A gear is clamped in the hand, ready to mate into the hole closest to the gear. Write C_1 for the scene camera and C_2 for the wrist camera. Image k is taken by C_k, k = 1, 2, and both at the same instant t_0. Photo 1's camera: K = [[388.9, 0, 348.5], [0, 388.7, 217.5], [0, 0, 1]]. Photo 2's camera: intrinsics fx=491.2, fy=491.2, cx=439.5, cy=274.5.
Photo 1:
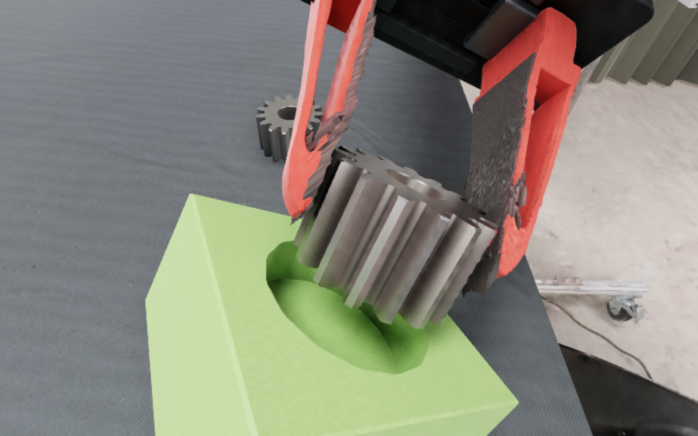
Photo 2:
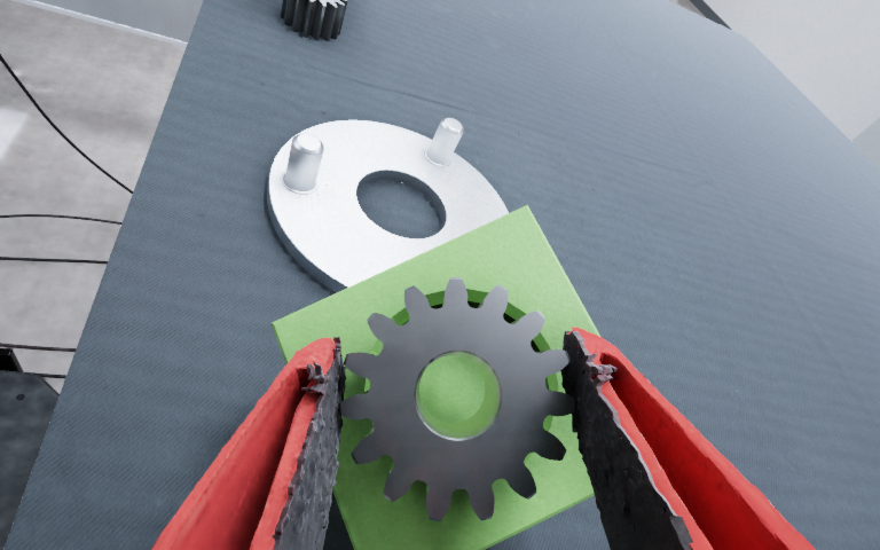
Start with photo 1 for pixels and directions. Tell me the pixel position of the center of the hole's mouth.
(350, 296)
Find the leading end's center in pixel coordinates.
(370, 272)
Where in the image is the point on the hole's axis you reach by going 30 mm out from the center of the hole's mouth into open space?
(413, 202)
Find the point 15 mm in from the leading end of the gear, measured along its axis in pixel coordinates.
(396, 222)
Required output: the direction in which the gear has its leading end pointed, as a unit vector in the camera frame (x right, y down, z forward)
[-0.40, 0.86, 0.31]
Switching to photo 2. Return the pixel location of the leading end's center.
(452, 388)
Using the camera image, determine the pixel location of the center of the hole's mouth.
(460, 382)
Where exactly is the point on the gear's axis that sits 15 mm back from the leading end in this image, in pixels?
(455, 391)
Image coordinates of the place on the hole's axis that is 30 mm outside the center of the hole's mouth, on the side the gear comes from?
(455, 375)
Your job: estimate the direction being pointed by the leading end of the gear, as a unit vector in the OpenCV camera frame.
[-0.02, 0.19, 0.98]
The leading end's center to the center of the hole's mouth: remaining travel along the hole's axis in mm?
8 mm
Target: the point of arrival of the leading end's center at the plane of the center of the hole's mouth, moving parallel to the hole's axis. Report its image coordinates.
(453, 389)
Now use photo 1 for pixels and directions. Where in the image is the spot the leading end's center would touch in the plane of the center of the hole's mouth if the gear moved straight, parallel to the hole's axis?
(355, 294)
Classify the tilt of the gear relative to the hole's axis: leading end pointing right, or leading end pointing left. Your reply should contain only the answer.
Right
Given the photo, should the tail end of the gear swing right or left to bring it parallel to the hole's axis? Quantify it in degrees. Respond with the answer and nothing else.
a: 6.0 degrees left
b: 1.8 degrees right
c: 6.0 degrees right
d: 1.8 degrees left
c
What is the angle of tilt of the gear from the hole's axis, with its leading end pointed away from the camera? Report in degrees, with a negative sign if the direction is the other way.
-1.7
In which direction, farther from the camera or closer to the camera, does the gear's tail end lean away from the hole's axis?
Farther
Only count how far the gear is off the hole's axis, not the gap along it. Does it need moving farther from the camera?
No.
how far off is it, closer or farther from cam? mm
farther, 2 mm
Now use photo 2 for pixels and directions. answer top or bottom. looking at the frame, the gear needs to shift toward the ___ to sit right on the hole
top
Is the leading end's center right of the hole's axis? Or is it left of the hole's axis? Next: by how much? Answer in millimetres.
2 mm left
